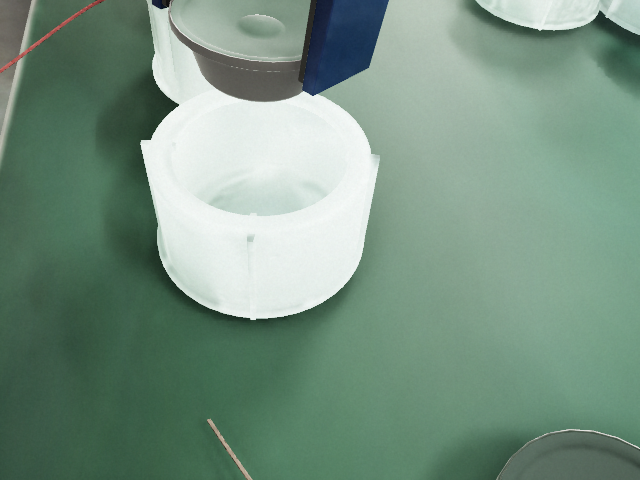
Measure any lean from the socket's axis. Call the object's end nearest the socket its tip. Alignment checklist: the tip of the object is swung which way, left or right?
left

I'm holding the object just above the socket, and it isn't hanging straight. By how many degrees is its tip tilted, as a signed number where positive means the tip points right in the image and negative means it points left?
-4°

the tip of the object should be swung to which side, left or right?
right

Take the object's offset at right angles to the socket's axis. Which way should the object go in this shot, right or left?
It should go right.

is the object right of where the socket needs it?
no

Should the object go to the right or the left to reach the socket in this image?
The right

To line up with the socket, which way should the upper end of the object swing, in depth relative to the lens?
Toward the lens

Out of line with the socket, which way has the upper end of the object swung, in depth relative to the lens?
Away from the lens

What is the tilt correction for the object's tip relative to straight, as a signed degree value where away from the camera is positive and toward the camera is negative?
+4°

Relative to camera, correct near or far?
Near

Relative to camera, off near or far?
Far
